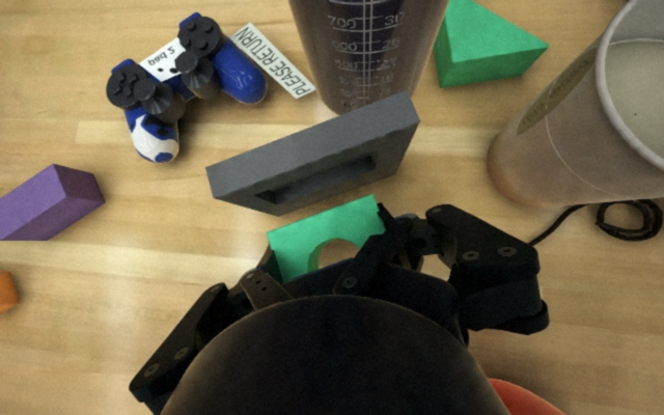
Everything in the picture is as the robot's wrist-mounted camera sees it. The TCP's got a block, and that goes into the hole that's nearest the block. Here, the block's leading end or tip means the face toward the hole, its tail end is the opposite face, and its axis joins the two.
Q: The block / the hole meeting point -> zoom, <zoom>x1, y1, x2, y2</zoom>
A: <zoom>200, 90, 430, 320</zoom>
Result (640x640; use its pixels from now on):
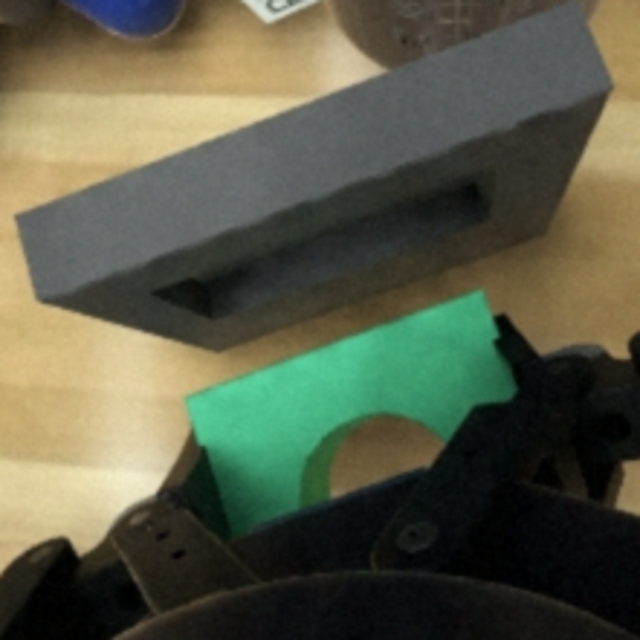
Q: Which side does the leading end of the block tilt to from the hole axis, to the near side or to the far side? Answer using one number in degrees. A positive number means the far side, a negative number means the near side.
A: -0.8
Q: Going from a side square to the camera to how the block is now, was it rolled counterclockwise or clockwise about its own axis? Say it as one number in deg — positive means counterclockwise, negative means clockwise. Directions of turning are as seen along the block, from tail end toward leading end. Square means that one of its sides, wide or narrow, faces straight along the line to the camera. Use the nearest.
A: +7.7
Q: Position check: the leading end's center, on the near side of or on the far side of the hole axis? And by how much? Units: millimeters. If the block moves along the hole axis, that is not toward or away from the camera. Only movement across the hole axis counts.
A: Unclear from this view: somewhere between 7 mm to the far side and 18 mm to the far side. A closer look or another angle would help.
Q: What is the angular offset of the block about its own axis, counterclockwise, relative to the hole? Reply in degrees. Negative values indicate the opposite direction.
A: +0.8
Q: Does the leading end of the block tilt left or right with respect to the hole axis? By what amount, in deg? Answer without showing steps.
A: left, 0.4°
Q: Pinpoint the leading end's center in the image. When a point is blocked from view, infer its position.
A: [342, 349]
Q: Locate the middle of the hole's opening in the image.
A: [336, 253]
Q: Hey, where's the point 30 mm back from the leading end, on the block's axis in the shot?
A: [381, 464]
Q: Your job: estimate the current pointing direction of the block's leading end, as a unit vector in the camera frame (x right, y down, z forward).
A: [-0.33, -0.93, 0.15]
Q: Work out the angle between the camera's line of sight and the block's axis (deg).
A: 82.3°
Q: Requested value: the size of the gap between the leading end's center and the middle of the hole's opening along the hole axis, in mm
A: 20 mm
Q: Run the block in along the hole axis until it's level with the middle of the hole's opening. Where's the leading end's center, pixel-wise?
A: [318, 276]
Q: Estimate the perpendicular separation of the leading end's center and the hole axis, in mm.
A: 16 mm
